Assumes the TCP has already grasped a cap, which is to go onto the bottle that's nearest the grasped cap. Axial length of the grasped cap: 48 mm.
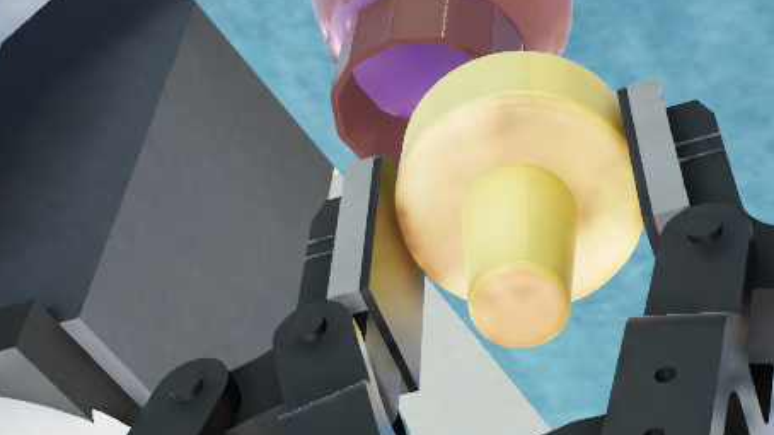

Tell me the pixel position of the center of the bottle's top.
[426, 114]
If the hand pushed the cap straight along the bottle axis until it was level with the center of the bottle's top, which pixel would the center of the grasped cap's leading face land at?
[522, 119]
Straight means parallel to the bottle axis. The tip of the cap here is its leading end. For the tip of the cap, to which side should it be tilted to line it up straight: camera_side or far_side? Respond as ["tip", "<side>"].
["tip", "camera_side"]
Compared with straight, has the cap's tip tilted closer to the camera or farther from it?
Farther from the camera.
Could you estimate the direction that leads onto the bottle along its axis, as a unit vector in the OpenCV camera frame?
[0.09, -0.69, 0.71]
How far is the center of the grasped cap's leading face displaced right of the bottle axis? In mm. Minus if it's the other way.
17.4
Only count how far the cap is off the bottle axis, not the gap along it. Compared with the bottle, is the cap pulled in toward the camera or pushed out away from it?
Pulled in
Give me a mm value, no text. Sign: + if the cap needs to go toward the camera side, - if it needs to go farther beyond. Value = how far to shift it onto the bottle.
-1.2
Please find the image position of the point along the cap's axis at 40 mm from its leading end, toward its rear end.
[519, 280]
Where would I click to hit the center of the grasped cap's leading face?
[520, 156]
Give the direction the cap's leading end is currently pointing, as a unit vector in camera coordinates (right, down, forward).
[0.07, -0.49, 0.87]
